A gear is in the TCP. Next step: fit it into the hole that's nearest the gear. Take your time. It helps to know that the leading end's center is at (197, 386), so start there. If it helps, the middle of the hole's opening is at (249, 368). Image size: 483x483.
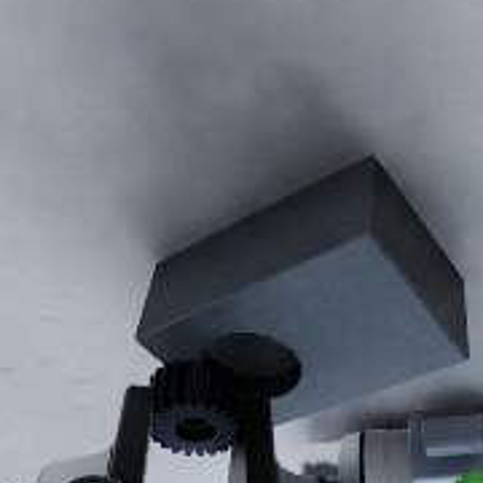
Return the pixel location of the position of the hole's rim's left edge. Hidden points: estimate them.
(198, 358)
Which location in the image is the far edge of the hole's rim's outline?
(242, 399)
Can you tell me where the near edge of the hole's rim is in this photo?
(257, 334)
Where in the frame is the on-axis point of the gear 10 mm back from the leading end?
(194, 423)
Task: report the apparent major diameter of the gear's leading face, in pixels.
98 px
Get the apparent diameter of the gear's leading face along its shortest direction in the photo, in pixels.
59 px
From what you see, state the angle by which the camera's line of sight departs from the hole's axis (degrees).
51°
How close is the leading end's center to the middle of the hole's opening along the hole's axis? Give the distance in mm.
4.9 mm
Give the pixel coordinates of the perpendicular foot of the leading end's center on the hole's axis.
(247, 385)
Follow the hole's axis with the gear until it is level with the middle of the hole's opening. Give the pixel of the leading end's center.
(201, 369)
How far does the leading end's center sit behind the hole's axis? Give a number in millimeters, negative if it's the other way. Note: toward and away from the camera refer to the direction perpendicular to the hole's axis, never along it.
+3.8
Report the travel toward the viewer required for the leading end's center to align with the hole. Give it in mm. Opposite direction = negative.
+3.8
